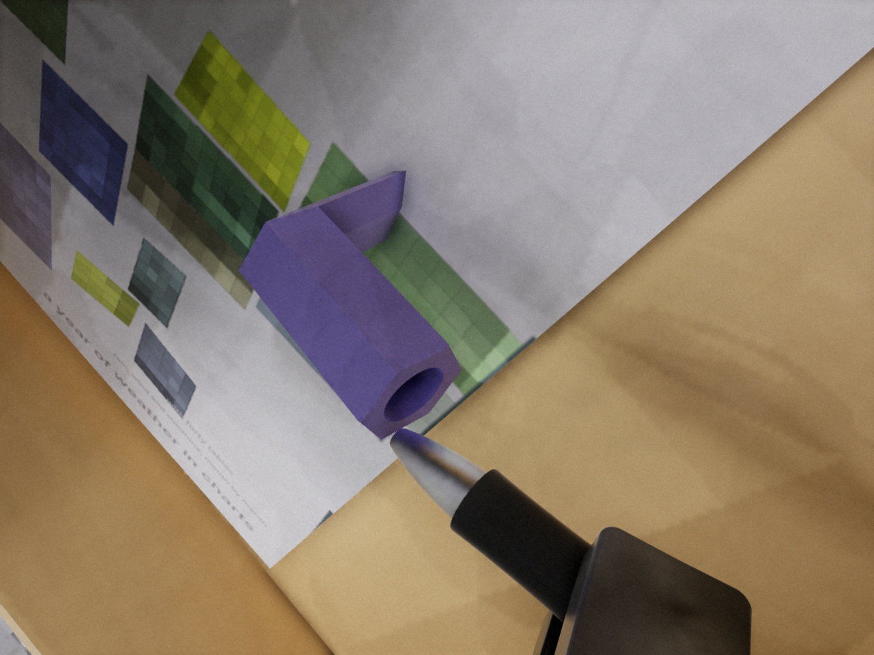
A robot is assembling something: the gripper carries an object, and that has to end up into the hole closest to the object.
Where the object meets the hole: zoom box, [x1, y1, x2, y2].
[200, 235, 620, 655]
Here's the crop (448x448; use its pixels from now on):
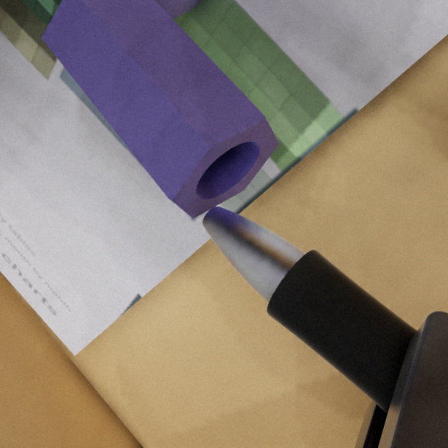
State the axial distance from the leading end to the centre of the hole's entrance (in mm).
3.3
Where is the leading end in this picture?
[209, 214]
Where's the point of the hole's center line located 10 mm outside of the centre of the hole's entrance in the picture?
[267, 215]
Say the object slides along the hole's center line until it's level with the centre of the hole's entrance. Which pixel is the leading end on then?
[197, 199]
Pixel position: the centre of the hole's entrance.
[228, 170]
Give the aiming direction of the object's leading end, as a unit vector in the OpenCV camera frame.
[-0.75, -0.52, 0.40]
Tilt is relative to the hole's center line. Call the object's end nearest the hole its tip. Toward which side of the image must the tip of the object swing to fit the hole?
Right
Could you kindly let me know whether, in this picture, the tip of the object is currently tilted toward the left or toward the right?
The tip is tilted toward the left.
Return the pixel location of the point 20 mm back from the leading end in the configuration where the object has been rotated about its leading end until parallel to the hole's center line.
[289, 313]
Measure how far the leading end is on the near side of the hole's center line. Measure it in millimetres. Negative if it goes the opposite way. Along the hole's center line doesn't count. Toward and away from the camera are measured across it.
-0.6
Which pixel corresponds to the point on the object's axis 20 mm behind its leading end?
[307, 294]
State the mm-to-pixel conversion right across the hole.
6.2
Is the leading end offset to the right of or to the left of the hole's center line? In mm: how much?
6.9 mm left
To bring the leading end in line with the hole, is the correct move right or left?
Right
